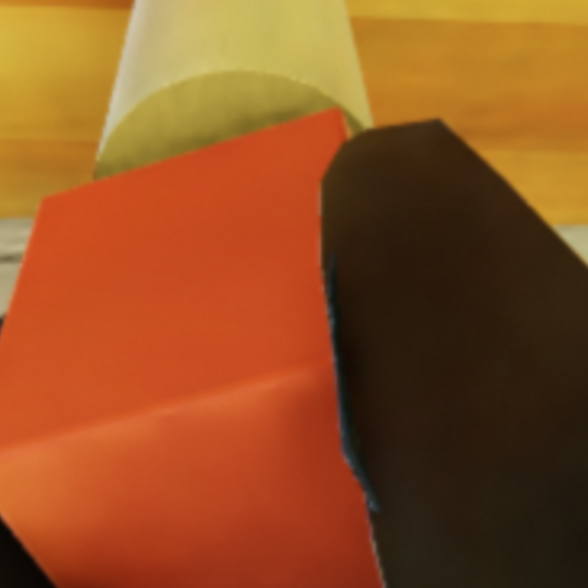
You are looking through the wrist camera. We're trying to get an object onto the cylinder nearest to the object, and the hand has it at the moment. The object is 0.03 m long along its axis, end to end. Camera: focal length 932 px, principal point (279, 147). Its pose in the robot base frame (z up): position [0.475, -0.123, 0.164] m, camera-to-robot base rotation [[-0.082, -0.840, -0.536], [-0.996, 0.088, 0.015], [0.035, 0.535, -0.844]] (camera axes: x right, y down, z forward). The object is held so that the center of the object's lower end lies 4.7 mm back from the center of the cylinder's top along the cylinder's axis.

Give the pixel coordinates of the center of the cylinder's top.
(240, 199)

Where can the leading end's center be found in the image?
(241, 269)

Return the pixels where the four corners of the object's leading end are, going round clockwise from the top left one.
(38, 194), (340, 101), (421, 335), (161, 405)

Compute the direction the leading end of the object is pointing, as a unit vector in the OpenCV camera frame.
[-0.03, -0.53, 0.85]

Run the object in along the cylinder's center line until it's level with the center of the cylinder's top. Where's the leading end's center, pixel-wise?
(241, 239)

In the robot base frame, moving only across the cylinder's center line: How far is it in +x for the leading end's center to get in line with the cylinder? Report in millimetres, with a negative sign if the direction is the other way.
5.1

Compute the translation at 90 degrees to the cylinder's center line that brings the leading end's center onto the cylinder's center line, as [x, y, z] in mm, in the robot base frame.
[5.1, -0.4, 0.0]

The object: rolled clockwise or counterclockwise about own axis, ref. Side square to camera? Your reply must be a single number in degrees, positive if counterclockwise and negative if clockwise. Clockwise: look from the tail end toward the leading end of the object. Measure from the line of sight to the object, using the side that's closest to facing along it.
20.0

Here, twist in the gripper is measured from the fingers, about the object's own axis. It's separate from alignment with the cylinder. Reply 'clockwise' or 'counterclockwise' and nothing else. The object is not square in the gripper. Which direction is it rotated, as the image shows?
clockwise

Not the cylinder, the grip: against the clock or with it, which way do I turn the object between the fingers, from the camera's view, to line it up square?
against

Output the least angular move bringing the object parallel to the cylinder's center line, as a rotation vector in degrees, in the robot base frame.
[0, -1, 0]

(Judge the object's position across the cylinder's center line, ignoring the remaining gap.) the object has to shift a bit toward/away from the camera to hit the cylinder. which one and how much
toward, 5.1 mm

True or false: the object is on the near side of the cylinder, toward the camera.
False

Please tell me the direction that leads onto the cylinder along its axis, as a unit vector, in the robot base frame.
[0.00, 0.00, -1.00]

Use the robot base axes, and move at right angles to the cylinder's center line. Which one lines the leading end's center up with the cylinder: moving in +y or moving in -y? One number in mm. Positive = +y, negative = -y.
-0.4

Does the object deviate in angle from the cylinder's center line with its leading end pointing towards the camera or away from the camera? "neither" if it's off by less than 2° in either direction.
neither
